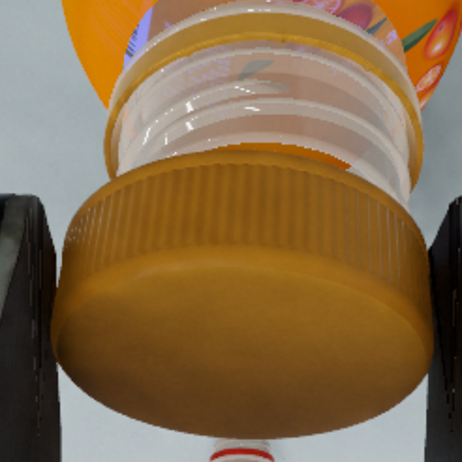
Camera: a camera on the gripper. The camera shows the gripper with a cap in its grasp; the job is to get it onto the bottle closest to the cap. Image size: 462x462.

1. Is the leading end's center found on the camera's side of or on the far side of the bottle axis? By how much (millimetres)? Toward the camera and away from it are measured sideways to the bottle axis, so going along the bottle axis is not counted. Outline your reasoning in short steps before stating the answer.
Leading end at [244, 277], bottle at [261, 239]
Gap along the axis ≈ 7.1 mm
Pushed straight on, it lands at [246, 227]
Its miss has a component of 11.9 px towards the camera
Scale that way ≈ 5.4 px/mm
Offset = 11.9 / 5.4 = 2.2 mm
=> camera's side, 2.2 mm
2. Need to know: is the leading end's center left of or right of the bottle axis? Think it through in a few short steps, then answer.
Leading end at [244, 277], bottle at [261, 239]
Gap along the axis ≈ 7.1 mm
Pushed straight on, it lands at [246, 227]
Its miss has a component of 15.6 px left
Scale that way ≈ 8.51 px/mm
Offset = 15.6 / 8.51 = 1.8 mm
=> left
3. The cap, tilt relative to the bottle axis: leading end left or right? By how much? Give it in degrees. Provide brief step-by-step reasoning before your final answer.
Leading end at [244, 277]
10 mm back along its center line: [241, 356]
If it were straight, that would be at [242, 355]
The difference has a component of 1.7 px left
At about 9.58 px/mm, that's 1.7 / 9.58 = 0.2 mm
Its tail end leans asin(0.2 / 10) = 1° that way, so its leading end points right
=> right, 1°
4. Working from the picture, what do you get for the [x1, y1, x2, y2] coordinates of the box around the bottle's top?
[120, 133, 403, 314]
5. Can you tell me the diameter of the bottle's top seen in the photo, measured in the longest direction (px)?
284 px
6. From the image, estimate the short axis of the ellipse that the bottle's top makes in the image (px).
180 px
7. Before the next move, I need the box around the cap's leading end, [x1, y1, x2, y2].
[64, 148, 427, 361]
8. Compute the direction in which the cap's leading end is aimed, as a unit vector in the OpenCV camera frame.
[0.04, -0.87, 0.50]
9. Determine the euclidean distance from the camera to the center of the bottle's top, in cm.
8.8 cm
